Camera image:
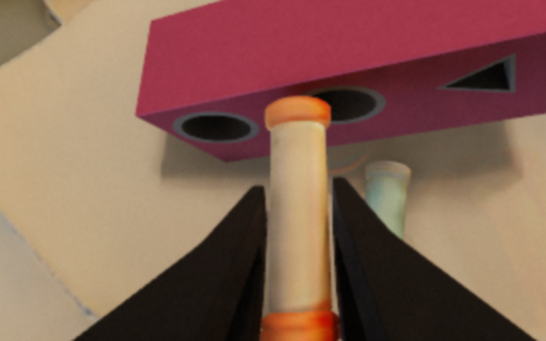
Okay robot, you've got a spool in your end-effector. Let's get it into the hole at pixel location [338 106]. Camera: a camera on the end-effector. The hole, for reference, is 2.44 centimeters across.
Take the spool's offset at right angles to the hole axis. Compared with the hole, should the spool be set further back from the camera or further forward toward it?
Further back
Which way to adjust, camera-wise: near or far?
Far.
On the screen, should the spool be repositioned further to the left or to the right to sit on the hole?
It should be repositioned further to the right.
